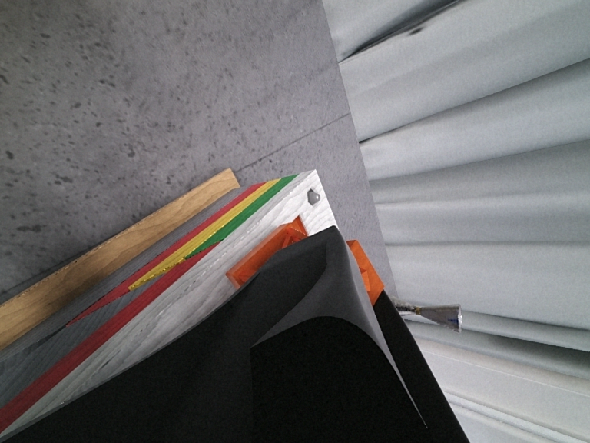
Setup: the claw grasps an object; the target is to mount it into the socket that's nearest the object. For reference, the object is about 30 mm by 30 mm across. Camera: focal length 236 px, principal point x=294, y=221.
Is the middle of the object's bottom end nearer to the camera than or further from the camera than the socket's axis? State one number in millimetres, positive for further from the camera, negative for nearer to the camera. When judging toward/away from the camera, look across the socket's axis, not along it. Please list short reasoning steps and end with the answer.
Leading end at x=276, y=276, socket at x=297, y=257
Gap along the axis ≈ 7.4 mm
Pushed straight in, it lands at x=263, y=274
Its miss has a component of 31.6 px nearer to the camera
Scale that way ≈ 1.49 px/mm
Offset = 31.6 / 1.49 = 21.2 mm
Final answer: -21.2
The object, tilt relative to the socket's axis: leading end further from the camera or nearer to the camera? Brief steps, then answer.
Leading end at x=276, y=276
10 mm back along its center line: x=290, y=277
If it were straight, that would be at x=295, y=279
The difference has a component of 4.7 px nearer to the camera
At about 1.75 px/mm, that's 4.7 / 1.75 = 2.7 mm
Its tail end leans asin(2.7 / 10) = 16° that way, so its leading end points further from the camera
Final answer: further
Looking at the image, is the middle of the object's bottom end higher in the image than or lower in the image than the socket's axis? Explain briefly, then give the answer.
Leading end at x=276, y=276, socket at x=297, y=257
Gap along the axis ≈ 7.4 mm
Pushed straight in, it lands at x=263, y=274
Its miss has a component of 20.4 px toward the bottom of the picture
Scale that way ≈ 2.24 px/mm
Offset = 20.4 / 2.24 = 9.1 mm
Final answer: lower
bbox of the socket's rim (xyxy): [263, 212, 322, 305]
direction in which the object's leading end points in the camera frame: [-0.57, 0.13, 0.81]
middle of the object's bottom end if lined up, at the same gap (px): x=309, y=258
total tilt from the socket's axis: 16°
